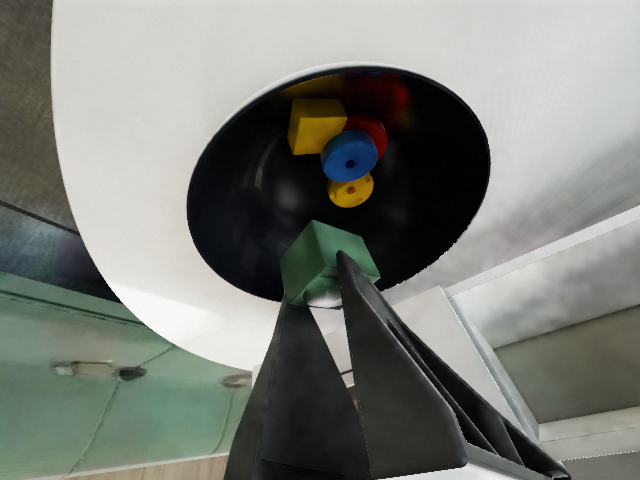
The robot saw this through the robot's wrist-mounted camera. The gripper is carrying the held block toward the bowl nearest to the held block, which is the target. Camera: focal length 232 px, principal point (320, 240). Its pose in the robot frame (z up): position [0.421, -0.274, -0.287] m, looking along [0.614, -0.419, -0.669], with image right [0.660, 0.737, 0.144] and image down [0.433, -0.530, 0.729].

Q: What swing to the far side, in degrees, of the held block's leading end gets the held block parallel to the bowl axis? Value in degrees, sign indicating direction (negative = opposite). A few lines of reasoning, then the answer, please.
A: If it were straight, the held block would be seen about 50° from end-on
It's seen about 52° from end-on
Its back end leans 52 - 50 = 2° to the far side, so its leading end points to the near side
Answer: 2
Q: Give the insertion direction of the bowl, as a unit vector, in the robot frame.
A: [0.00, 0.00, -1.00]
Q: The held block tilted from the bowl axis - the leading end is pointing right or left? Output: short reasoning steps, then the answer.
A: Leading end at (320, 248)
30 mm back along its center line: (334, 290)
If it were straight, that would be at (329, 291)
The difference has a component of 4.9 px right
At about 1.9 px/mm, that's 4.9 / 1.9 = 2.6 mm
Its back end leans asin(2.6 / 30) = 5° that way, so its leading end points left
Answer: left
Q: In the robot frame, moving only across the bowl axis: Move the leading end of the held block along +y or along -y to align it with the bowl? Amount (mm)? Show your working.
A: Move right ≈ 15.0 mm, along [0.51, 0.86, 0.00]
Move to the far side ≈ -1.0 mm, along [0.86, -0.51, 0.00]
y: 15.0 × 0.86 + -1.0 × -0.51 = 13.4 mm
Answer: +y, 13.4 mm
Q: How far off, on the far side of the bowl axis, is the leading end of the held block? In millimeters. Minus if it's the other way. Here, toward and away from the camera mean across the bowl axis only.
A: 1.0
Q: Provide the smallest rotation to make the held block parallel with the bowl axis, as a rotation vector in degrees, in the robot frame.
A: [3, -4, 0]
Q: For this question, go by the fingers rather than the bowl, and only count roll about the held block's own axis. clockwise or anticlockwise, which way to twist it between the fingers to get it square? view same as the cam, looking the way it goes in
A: clockwise
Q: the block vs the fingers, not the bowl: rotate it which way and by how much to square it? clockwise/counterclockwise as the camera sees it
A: clockwise, 11°
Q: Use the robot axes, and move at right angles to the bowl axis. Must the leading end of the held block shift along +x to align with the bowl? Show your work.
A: Move right ≈ 15.0 mm, along [0.51, 0.86, 0.00]
Move to the far side ≈ -1.0 mm, along [0.86, -0.51, 0.00]
x: 15.0 × 0.51 + -1.0 × 0.86 = 6.8 mm
Answer: yes
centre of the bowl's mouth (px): (343, 236)
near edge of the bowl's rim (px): (314, 79)
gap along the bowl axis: 3.8 mm
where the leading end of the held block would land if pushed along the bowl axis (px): (319, 243)
